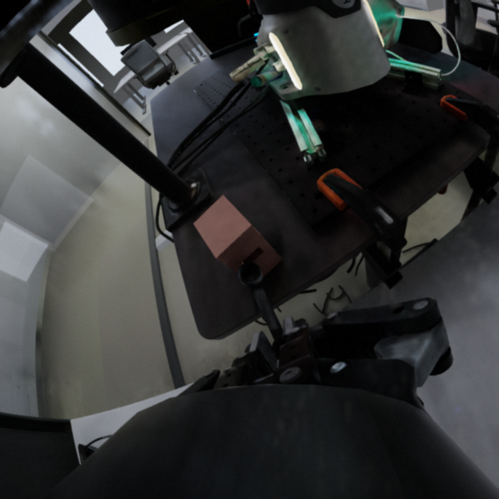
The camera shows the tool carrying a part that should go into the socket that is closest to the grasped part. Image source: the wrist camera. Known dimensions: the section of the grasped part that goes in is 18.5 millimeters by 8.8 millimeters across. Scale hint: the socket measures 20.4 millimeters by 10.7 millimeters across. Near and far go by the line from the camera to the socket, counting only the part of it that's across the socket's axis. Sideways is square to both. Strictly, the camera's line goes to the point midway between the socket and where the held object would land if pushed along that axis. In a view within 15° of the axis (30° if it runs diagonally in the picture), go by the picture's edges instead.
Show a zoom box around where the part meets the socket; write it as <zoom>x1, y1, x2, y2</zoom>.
<zoom>200, 210, 320, 330</zoom>
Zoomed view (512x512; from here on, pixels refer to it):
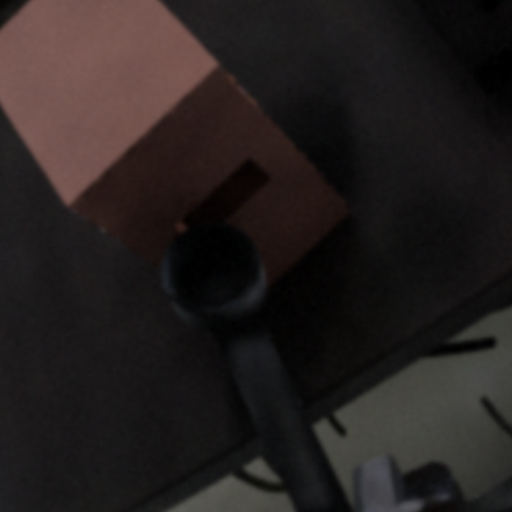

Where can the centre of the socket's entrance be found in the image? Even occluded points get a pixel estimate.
(223, 202)

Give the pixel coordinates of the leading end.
(195, 237)

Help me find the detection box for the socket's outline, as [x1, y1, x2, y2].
[174, 156, 271, 245]

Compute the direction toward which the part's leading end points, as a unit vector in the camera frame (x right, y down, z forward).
[-0.38, -0.75, 0.54]

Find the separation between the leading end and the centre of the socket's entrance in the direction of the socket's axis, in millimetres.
8 mm

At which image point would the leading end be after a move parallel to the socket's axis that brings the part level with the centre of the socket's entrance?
(174, 210)

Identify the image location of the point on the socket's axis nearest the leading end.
(244, 227)

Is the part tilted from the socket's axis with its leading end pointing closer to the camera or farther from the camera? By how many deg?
Closer, 4.4 degrees

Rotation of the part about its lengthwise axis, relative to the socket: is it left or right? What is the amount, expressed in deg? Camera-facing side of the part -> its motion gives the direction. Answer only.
Right, 16.7 degrees

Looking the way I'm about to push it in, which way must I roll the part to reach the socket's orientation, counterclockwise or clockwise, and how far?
Counterclockwise, 16.7°.

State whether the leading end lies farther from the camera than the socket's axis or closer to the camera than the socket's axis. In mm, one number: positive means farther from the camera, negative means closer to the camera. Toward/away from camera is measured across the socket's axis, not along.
-8

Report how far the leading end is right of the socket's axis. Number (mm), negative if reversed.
-9

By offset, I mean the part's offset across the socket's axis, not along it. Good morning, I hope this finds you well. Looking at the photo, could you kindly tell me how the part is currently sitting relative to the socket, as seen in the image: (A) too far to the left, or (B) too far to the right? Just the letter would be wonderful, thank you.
A

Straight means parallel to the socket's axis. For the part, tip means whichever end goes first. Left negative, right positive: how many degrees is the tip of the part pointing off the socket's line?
10.4°

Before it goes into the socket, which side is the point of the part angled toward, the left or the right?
It's angled toward the right.
